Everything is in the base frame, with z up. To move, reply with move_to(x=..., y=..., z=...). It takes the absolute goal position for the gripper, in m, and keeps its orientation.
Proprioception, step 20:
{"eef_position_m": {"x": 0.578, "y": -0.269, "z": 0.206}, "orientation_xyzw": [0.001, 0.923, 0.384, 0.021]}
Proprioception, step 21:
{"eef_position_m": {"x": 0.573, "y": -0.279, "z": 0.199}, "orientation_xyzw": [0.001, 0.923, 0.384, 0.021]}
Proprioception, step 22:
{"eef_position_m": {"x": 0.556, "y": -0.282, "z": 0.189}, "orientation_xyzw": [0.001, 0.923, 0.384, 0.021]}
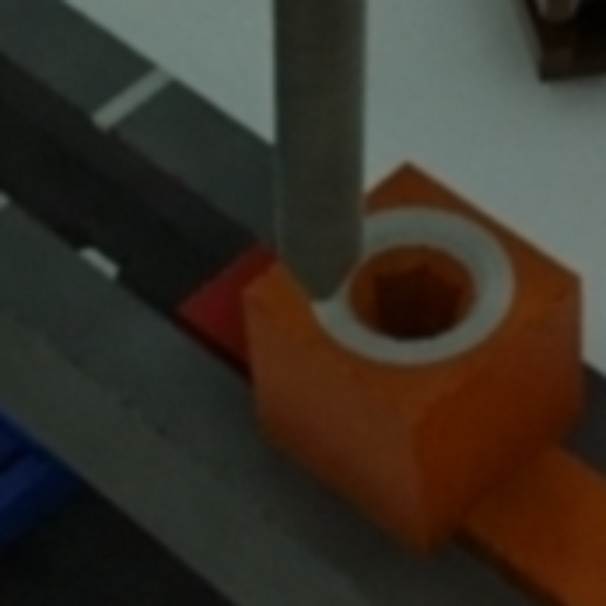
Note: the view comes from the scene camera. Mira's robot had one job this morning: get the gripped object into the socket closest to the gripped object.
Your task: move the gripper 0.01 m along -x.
move_to(x=0.546, y=-0.282, z=0.189)

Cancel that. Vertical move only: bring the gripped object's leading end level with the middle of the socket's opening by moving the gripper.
move_to(x=0.556, y=-0.282, z=0.180)

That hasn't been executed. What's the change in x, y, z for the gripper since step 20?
{"x": -0.022, "y": -0.013, "z": -0.017}
